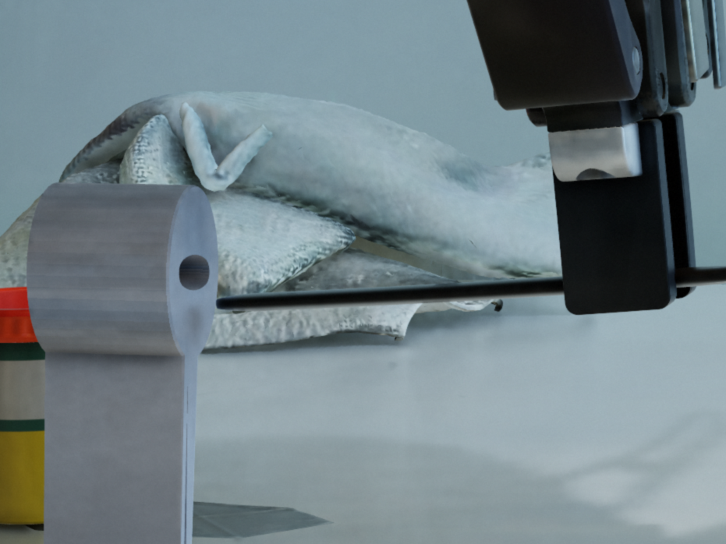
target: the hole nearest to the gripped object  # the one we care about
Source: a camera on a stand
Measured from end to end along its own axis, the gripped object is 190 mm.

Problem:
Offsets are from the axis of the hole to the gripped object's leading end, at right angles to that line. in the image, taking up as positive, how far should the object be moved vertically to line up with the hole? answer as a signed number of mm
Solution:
+6.6 mm
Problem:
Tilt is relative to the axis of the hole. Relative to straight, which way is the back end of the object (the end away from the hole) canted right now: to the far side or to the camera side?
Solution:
Camera side
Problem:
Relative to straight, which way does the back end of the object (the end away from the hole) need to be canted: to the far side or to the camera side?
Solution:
Far side
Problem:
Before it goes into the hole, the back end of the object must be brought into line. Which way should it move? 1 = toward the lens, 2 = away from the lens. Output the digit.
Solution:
2
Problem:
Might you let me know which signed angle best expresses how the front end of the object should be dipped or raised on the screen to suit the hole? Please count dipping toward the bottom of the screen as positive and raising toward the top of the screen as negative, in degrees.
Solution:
-5°
